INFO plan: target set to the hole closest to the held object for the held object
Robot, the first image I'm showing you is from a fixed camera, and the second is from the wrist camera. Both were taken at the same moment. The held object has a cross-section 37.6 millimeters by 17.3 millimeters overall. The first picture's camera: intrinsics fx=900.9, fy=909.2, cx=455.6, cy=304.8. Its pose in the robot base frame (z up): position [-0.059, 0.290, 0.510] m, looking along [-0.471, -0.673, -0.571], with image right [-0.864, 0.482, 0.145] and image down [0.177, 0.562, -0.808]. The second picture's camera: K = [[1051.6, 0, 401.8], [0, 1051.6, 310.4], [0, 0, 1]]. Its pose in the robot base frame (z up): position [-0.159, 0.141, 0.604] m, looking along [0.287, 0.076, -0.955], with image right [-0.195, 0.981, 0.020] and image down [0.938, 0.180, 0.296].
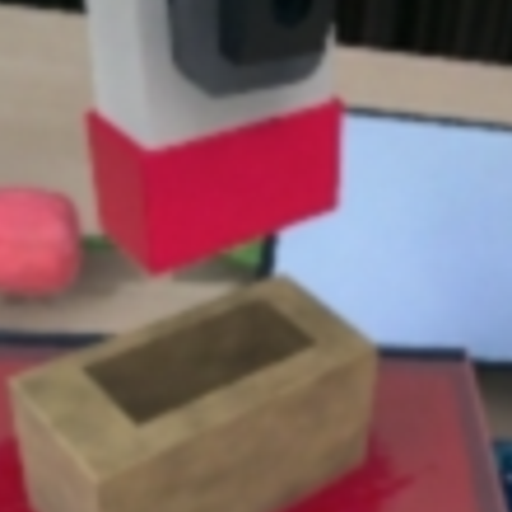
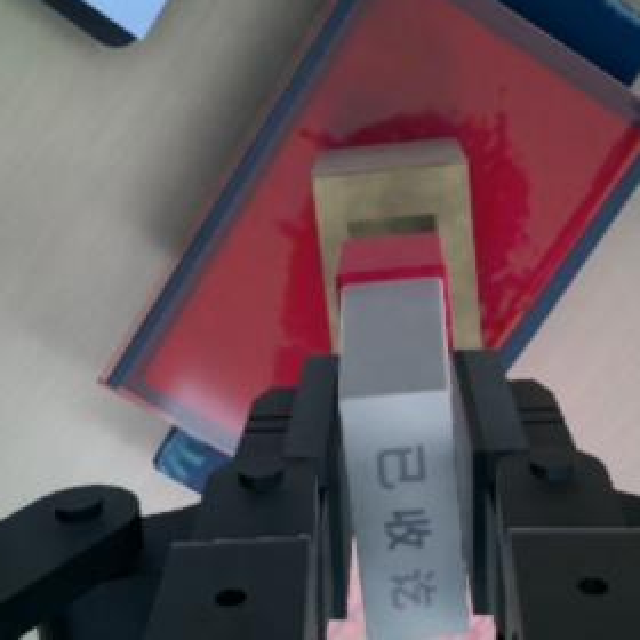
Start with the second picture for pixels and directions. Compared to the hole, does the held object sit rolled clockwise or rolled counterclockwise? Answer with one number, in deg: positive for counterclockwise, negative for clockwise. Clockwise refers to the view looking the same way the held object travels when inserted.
-0.2
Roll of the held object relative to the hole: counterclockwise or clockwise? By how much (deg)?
clockwise, 0.2°
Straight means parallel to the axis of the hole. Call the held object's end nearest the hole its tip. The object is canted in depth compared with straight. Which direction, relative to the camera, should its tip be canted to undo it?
Away from the camera
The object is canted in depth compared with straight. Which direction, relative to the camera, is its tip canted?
Toward the camera
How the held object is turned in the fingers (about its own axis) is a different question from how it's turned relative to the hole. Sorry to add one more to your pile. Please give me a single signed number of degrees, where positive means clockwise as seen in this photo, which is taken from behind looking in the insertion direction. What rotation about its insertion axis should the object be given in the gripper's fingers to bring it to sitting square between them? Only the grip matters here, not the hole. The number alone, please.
3.7
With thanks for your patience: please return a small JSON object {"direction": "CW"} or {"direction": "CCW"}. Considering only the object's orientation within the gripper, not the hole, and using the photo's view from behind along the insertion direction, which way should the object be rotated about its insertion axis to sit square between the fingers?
{"direction": "CW"}
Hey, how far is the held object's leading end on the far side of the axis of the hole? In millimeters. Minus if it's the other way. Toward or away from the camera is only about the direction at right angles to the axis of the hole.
-4
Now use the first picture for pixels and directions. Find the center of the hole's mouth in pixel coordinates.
(205, 355)
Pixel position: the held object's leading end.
(224, 219)
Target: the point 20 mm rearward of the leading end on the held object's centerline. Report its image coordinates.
(220, 112)
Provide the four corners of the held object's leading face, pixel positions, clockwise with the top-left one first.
(98, 230), (282, 170), (339, 209), (153, 279)
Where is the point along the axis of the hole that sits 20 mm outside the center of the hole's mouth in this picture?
(204, 267)
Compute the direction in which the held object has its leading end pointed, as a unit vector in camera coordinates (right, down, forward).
[-0.12, 0.80, 0.59]
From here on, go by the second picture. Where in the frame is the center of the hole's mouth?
(398, 311)
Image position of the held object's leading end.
(399, 336)
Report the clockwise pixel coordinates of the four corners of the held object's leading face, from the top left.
(339, 239), (439, 230), (455, 427), (362, 436)
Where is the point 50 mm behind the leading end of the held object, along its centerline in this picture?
(404, 467)
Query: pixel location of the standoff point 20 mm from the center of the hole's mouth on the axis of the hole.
(399, 343)
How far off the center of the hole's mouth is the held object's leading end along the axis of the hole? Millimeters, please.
28 mm
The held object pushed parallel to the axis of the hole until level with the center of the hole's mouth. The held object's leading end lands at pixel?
(397, 292)
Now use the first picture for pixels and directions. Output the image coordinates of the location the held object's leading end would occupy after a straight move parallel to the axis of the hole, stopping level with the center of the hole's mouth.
(224, 347)
